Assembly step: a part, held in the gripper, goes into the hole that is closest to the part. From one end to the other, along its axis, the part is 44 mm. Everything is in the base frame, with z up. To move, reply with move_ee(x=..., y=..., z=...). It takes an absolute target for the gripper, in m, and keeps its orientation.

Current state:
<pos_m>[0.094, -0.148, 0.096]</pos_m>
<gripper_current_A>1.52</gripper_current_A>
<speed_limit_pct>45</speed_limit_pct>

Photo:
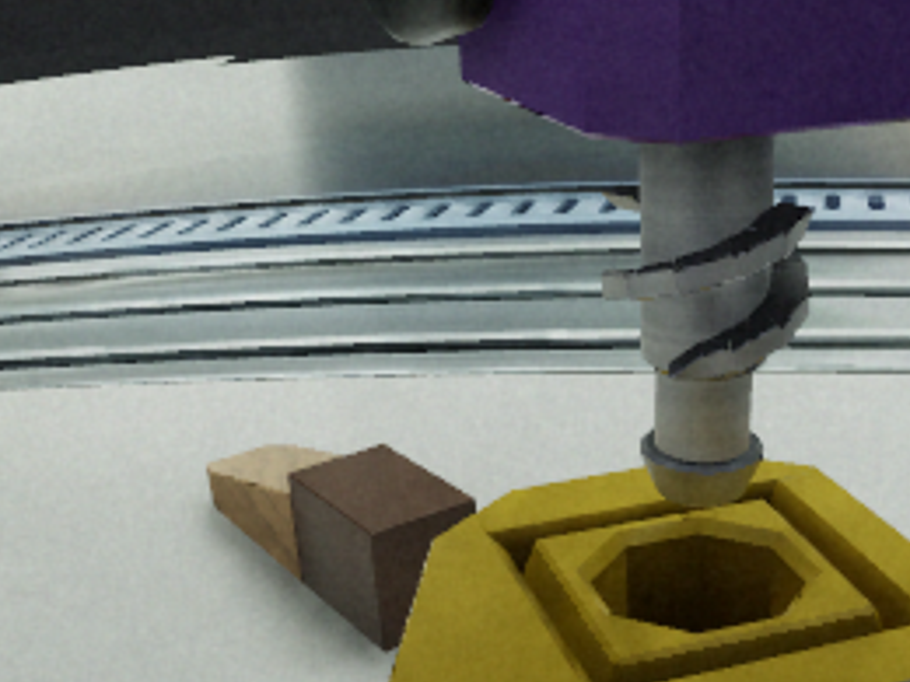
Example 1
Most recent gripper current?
1.52 A
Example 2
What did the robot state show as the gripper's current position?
[0.094, -0.148, 0.096]
